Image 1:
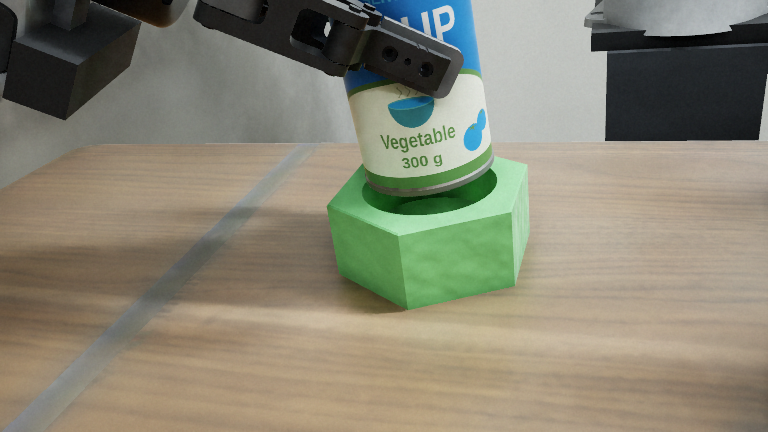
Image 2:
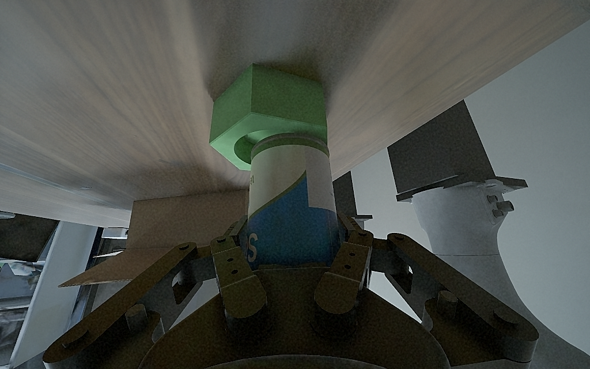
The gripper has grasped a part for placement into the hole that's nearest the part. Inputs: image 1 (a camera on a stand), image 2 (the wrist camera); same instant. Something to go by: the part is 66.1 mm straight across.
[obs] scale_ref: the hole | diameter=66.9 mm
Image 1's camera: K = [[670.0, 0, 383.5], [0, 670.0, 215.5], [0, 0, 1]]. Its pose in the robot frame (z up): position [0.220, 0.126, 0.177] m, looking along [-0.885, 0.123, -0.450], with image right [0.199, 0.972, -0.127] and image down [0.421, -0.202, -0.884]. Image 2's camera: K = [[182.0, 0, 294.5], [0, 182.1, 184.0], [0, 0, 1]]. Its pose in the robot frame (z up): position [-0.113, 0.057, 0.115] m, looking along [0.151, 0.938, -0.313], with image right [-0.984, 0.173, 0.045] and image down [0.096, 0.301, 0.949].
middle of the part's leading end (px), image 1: (429, 166)
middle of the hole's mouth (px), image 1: (428, 183)
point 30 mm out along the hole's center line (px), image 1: (422, 126)
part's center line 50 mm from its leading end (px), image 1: (411, 71)
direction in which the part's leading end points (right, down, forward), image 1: [0.20, 0.87, 0.45]
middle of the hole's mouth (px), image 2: (274, 153)
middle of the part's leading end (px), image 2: (290, 157)
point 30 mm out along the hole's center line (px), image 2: (275, 186)
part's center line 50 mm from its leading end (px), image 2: (292, 214)
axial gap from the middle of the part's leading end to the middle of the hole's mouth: 0.0037 m
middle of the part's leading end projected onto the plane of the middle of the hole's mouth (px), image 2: (290, 153)
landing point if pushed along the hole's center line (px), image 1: (430, 172)
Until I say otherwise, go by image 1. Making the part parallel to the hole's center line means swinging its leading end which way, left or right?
left
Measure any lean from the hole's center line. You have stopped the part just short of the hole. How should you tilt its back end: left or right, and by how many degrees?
Right, 4°
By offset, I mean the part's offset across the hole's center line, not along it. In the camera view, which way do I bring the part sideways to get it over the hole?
To the left
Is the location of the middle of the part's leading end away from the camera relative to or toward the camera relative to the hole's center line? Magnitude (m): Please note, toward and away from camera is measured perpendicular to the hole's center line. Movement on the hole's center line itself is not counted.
away, 0.0131 m
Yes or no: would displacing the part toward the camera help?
Yes
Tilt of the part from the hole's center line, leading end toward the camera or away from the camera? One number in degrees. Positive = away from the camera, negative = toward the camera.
0
